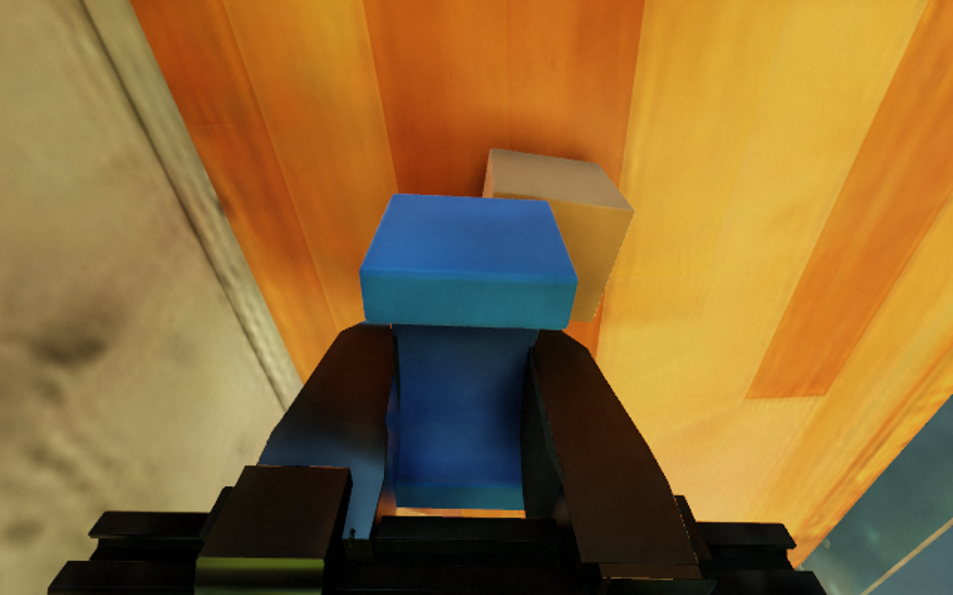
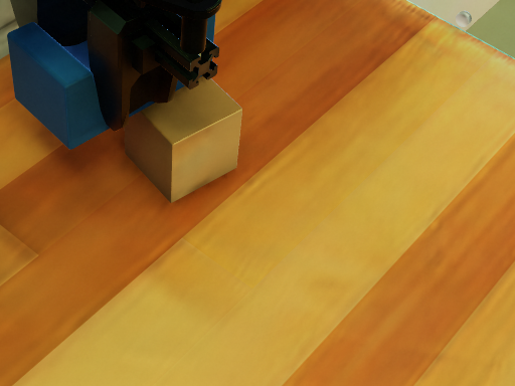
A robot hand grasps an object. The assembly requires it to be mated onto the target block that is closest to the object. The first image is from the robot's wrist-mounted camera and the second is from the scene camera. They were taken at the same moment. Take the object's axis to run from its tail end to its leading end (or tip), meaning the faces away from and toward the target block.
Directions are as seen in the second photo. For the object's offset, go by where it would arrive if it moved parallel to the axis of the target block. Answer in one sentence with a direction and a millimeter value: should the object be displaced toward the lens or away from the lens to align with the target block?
It should be displaced 4.2 mm toward the lens.
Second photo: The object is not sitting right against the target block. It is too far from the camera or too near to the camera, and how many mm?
Too far from the camera, by 4.2 mm.
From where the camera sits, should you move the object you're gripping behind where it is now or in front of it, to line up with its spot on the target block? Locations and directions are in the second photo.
In front
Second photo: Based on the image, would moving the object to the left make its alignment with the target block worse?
Yes
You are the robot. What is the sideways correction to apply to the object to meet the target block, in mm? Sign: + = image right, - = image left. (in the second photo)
+22.1 mm
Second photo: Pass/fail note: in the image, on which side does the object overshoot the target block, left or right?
Left
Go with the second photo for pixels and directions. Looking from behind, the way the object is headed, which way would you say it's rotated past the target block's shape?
Counterclockwise.
